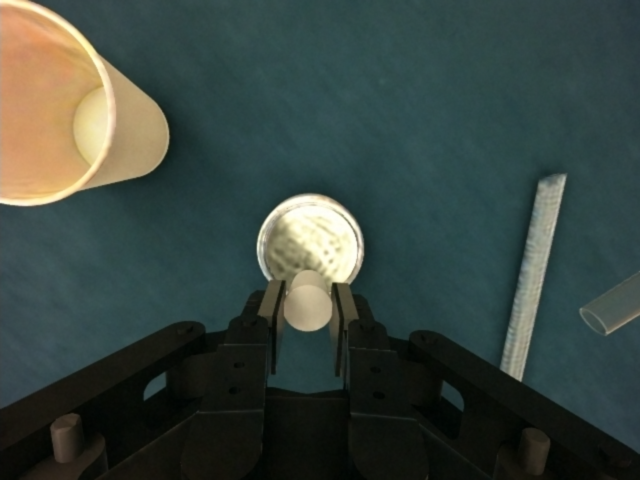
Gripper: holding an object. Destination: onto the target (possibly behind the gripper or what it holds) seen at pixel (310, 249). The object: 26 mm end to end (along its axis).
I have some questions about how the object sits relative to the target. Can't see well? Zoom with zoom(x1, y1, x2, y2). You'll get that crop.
zoom(180, 130, 440, 390)
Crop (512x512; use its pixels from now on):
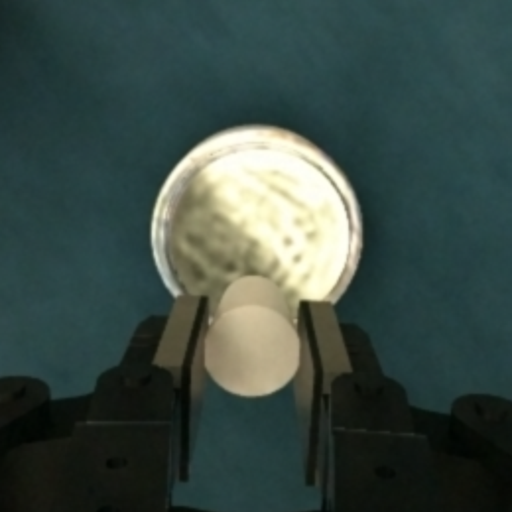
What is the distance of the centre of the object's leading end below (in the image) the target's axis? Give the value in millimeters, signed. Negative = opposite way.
10.6
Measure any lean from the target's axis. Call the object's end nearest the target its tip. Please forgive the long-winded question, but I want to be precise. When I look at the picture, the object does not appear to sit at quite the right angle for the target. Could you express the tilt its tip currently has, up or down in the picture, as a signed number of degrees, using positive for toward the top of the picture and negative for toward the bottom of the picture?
+7°
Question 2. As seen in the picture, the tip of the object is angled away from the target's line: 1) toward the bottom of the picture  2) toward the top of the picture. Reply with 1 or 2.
2
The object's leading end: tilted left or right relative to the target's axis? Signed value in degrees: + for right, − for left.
1
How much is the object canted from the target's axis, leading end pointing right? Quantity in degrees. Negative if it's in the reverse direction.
1
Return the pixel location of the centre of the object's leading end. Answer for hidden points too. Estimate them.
[253, 303]
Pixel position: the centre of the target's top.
[257, 236]
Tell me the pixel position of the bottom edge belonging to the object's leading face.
[253, 332]
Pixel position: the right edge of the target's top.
[353, 235]
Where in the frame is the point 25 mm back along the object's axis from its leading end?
[252, 350]
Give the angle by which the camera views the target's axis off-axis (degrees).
11 degrees
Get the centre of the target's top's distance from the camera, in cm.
20.7 cm
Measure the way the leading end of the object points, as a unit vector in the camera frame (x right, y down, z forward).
[-0.02, -0.28, 0.96]
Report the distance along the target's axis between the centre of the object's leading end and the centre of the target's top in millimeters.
Unclear when looking along the axis: about 13 to 35 mm. A look from the side would settle it.
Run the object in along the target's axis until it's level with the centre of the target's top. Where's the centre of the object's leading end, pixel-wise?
[252, 272]
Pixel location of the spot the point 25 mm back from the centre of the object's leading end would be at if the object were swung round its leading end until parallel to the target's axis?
[254, 337]
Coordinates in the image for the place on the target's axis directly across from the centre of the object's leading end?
[260, 261]
